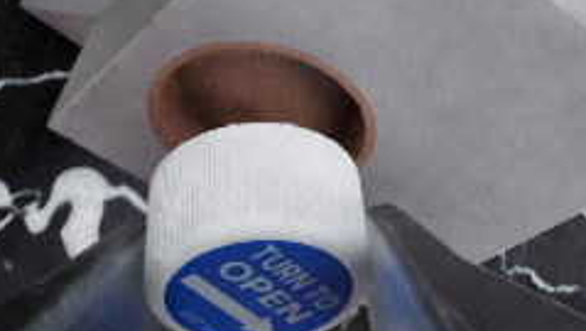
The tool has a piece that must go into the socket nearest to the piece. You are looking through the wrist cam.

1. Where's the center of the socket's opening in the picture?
(259, 124)
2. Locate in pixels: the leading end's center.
(255, 190)
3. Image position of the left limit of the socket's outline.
(156, 102)
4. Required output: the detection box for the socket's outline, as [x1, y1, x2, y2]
[156, 48, 365, 189]
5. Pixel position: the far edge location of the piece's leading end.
(243, 251)
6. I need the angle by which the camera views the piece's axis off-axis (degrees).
54.3°
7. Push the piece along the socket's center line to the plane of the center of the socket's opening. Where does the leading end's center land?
(262, 151)
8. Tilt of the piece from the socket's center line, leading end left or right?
Left
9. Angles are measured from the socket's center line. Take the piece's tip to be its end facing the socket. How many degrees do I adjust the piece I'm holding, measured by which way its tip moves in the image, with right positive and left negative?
11.6°
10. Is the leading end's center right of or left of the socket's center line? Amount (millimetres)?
Right, 1.2 mm
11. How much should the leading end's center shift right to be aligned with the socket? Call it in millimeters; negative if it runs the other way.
-1.2
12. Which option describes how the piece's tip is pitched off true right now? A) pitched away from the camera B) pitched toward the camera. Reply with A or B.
A
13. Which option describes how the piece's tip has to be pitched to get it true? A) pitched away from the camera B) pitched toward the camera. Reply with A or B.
B
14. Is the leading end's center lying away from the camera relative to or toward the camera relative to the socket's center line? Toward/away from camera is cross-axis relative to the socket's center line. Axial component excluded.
Away
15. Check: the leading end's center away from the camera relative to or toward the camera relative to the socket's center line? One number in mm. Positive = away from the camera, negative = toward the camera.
6.1
